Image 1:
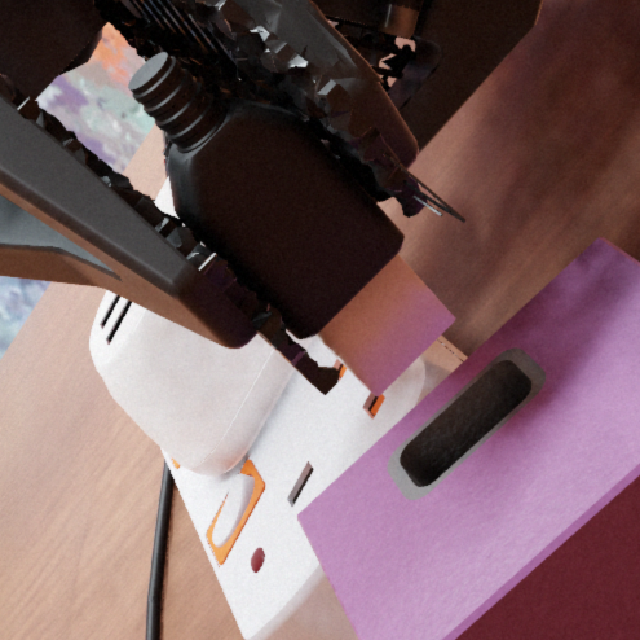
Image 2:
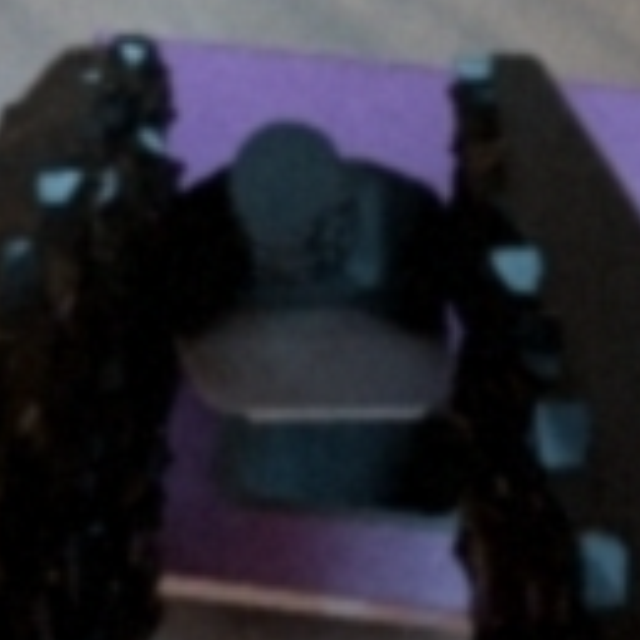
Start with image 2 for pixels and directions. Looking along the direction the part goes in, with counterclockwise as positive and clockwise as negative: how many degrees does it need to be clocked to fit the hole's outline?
-7°
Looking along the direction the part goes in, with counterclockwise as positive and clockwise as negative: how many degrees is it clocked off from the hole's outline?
7°
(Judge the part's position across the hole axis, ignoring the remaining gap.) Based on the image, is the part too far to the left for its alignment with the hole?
Yes
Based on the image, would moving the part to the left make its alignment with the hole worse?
Yes
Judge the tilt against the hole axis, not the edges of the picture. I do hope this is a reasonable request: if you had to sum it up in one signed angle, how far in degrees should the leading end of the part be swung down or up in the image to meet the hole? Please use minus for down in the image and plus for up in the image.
+3°
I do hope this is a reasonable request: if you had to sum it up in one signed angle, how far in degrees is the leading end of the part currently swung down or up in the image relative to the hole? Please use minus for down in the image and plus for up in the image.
-3°
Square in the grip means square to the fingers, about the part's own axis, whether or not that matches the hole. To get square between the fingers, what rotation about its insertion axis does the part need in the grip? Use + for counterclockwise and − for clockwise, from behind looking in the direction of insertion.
2°
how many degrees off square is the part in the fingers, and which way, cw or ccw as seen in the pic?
2° cw
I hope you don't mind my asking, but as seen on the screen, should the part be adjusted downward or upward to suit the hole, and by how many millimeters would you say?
Downward, 1.4 mm
